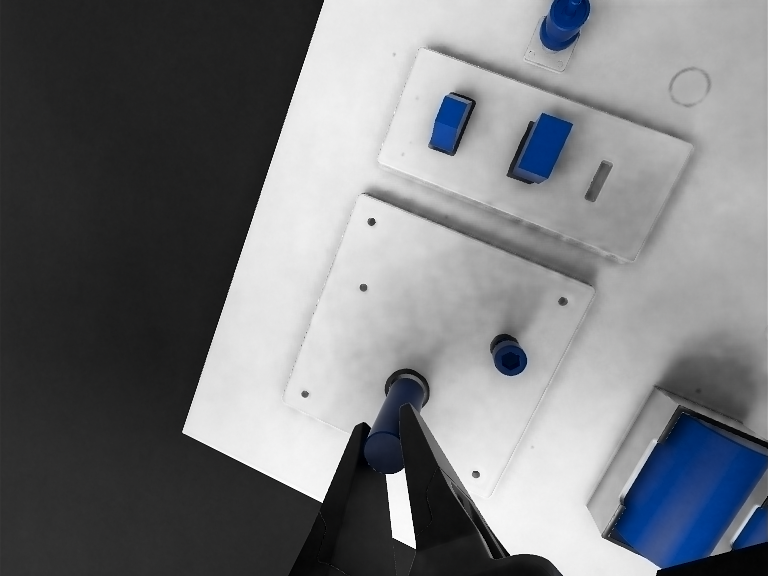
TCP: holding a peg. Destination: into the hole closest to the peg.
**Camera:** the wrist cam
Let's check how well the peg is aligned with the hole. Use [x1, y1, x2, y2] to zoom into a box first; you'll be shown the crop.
[350, 360, 470, 480]
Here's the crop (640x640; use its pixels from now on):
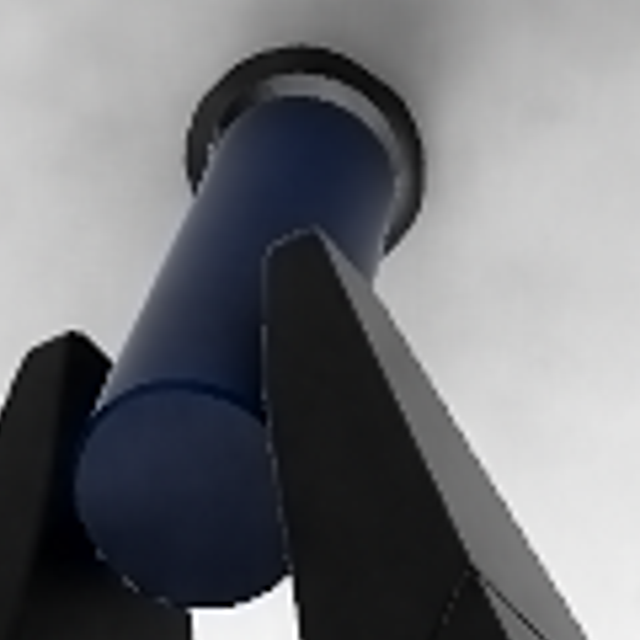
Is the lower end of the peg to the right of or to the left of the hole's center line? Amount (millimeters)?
0 mm
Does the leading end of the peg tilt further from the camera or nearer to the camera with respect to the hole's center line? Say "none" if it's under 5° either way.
none
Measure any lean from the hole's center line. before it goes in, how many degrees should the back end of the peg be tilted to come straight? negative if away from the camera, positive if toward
+2°
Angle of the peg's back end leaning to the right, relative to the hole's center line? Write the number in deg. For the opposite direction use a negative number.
-2
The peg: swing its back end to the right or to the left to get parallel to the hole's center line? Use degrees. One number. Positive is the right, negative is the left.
2
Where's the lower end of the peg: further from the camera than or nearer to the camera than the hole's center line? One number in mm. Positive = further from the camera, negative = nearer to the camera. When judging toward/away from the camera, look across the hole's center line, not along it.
0
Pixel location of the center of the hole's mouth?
[304, 166]
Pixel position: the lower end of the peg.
[304, 181]
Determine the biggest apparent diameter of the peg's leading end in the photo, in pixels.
187 px
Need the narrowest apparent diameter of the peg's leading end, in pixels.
169 px
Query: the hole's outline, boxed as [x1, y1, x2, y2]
[209, 73, 401, 258]
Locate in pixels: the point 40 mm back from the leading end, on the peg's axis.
[216, 423]
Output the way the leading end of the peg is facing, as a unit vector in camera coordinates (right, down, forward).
[0.21, -0.16, 0.97]
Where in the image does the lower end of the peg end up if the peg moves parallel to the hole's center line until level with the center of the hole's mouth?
[307, 169]
